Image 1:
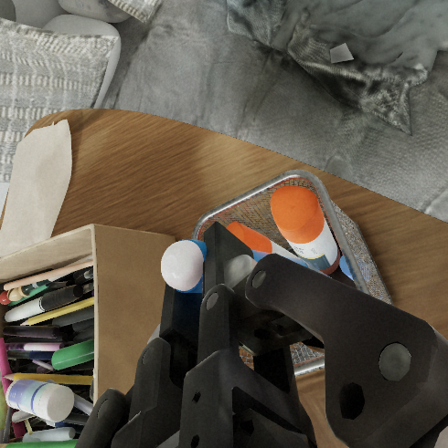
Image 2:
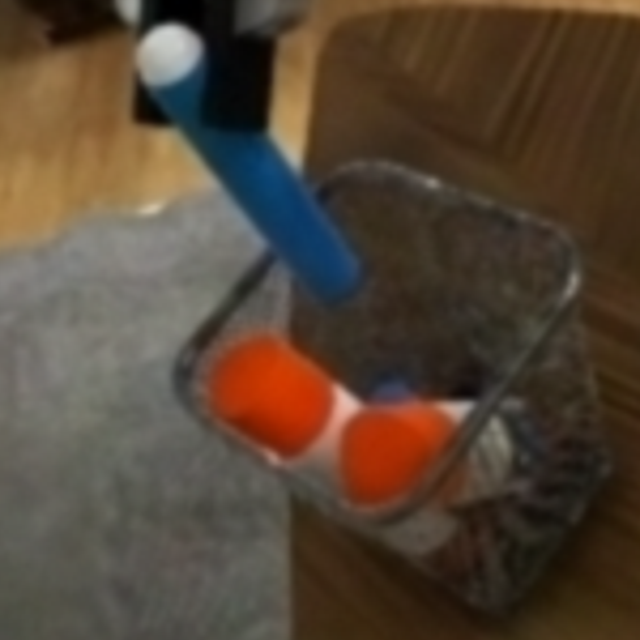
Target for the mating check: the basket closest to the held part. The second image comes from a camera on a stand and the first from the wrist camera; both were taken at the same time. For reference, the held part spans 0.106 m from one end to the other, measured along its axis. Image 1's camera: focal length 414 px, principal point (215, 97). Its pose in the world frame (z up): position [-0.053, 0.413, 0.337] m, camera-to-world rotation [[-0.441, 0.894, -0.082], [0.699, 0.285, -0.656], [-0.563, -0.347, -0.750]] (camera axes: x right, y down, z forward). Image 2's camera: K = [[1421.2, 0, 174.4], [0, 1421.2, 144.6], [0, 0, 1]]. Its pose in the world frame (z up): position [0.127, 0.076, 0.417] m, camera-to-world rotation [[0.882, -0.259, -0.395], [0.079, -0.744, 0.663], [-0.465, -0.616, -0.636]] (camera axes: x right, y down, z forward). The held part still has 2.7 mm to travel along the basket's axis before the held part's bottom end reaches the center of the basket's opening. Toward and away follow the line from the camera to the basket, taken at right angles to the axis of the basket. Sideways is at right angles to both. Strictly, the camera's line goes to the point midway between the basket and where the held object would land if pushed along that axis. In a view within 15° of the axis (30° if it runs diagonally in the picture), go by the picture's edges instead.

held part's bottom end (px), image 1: (295, 274)
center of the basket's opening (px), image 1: (269, 273)
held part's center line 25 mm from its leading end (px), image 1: (274, 272)
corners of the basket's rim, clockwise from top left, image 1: (191, 226), (307, 167), (379, 339), (228, 386)
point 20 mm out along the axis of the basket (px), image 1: (251, 271)
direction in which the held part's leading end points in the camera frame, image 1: [0.56, 0.36, 0.75]
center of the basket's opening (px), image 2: (363, 322)
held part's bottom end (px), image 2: (333, 279)
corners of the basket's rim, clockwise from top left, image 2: (346, 157), (585, 253), (383, 527), (163, 384)
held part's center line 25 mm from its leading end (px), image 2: (296, 229)
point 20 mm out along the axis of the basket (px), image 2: (335, 282)
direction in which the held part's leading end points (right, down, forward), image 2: [0.48, 0.61, 0.63]
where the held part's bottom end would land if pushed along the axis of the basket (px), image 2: (336, 284)
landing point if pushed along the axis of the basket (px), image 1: (297, 274)
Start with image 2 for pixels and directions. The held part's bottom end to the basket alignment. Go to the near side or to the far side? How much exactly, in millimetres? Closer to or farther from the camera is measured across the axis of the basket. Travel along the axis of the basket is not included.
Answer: near side, 17.1 mm
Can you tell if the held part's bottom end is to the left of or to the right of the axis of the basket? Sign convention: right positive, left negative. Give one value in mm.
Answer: 0.0
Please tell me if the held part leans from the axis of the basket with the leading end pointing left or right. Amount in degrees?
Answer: right, 1°
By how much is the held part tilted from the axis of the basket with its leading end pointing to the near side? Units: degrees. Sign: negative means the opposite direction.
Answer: 0
